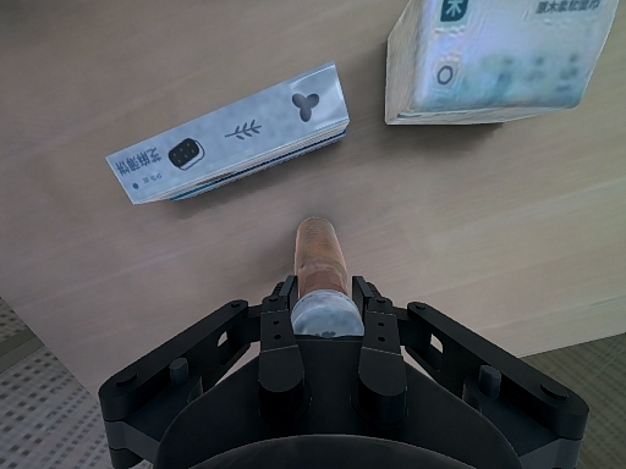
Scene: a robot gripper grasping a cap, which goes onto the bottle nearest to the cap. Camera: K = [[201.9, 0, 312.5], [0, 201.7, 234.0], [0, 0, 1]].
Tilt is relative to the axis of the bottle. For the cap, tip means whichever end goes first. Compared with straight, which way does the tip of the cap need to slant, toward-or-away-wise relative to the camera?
Toward the camera

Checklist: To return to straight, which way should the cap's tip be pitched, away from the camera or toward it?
The tip should be pitched 8.1° toward the camera.

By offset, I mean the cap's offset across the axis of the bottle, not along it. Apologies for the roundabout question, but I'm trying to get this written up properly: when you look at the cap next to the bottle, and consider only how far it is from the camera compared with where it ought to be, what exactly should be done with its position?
Move it farther from the camera

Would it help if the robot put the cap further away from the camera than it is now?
Yes
